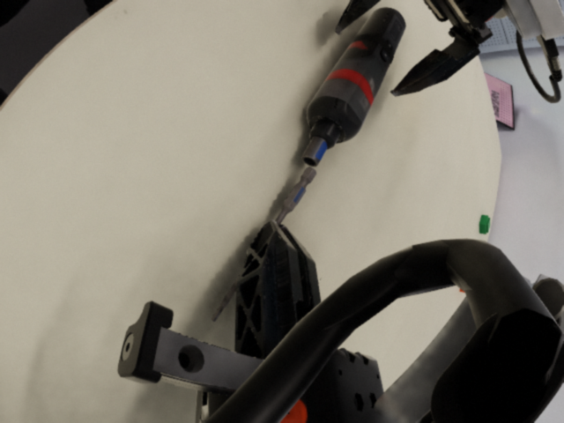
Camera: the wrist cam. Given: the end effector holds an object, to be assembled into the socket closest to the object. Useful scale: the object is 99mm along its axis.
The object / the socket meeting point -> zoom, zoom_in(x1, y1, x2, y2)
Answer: zoom_in(260, 150, 360, 250)
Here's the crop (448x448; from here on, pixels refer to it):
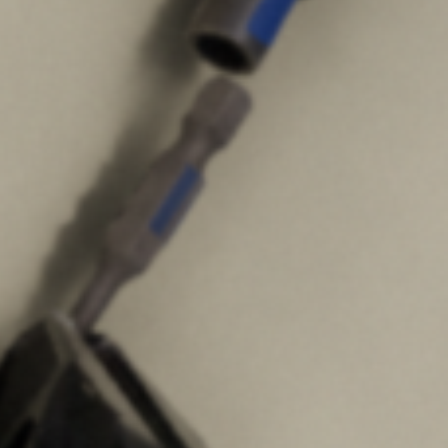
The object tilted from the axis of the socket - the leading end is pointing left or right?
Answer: right
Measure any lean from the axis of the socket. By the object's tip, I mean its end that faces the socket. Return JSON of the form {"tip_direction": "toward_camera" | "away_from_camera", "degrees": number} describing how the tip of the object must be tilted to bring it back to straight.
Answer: {"tip_direction": "away_from_camera", "degrees": 6}
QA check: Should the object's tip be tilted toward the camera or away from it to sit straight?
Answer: The tip should be tilted 6° away from the camera.
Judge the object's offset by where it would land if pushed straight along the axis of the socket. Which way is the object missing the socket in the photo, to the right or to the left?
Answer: It's missing it to the right.
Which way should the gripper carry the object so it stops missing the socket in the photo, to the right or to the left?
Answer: It should carry it to the left.
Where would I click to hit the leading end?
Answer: (233, 88)
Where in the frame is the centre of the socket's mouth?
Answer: (220, 52)
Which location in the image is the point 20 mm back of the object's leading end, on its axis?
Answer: (147, 219)
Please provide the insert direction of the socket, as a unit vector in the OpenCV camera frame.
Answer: [0.48, -0.85, 0.24]
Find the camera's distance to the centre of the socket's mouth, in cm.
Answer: 14.9 cm
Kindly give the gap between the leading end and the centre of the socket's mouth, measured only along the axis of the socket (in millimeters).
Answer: 4
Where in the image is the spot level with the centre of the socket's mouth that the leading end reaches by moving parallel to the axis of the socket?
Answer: (246, 64)
